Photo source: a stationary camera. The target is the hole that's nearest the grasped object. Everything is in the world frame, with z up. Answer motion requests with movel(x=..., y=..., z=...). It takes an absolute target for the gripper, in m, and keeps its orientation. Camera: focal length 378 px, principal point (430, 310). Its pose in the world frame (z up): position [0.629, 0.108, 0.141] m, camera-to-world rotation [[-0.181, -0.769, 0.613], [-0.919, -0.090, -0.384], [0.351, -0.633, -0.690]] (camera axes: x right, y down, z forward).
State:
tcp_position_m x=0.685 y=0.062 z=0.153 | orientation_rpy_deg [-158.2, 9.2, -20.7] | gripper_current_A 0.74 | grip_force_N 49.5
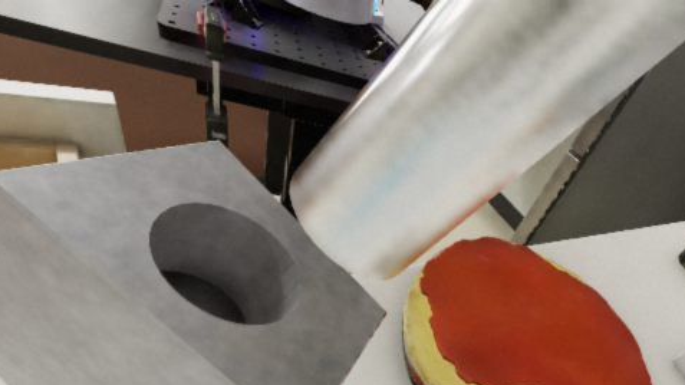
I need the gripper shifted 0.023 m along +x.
movel(x=0.708, y=0.062, z=0.153)

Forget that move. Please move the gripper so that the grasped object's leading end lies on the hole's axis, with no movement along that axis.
movel(x=0.684, y=0.073, z=0.158)
